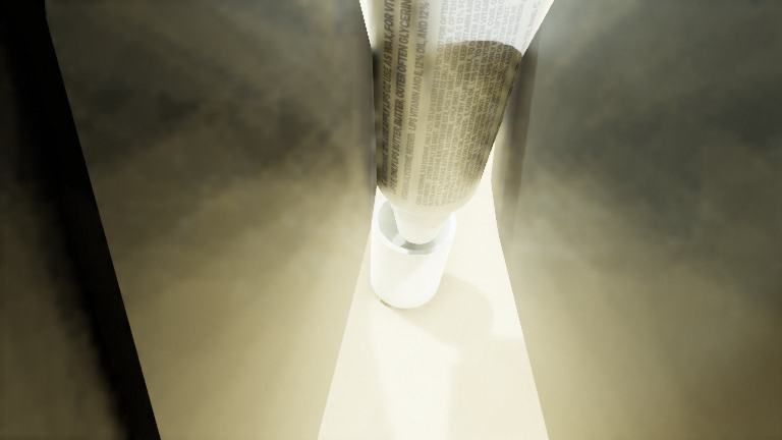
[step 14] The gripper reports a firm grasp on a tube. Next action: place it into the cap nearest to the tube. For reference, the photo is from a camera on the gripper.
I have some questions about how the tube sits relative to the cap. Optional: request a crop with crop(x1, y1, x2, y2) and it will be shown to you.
crop(200, 10, 570, 380)
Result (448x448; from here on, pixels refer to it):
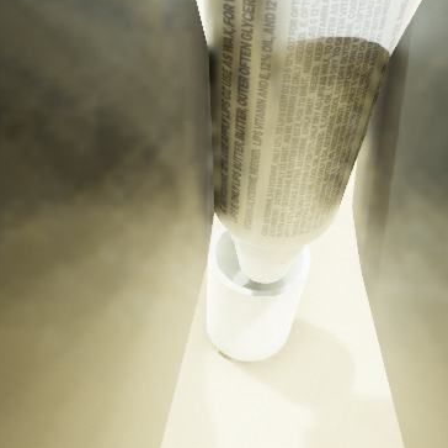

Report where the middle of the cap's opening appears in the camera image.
(259, 254)

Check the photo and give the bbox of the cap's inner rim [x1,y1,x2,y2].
[215, 221, 303, 290]

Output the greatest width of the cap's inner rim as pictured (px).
88 px

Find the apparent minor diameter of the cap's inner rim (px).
68 px

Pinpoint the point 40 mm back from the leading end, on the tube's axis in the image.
(302, 44)

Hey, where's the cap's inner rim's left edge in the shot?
(216, 246)

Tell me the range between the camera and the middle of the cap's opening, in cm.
11.5 cm

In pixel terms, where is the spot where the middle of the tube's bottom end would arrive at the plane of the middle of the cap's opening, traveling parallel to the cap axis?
(260, 280)

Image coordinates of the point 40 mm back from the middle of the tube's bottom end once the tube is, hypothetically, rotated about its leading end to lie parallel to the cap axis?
(311, 15)

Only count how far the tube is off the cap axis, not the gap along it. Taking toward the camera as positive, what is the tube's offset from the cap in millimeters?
4.5 mm

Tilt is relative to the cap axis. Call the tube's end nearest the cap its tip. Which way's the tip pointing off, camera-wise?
Away from the camera.

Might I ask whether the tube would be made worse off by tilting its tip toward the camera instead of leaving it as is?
No
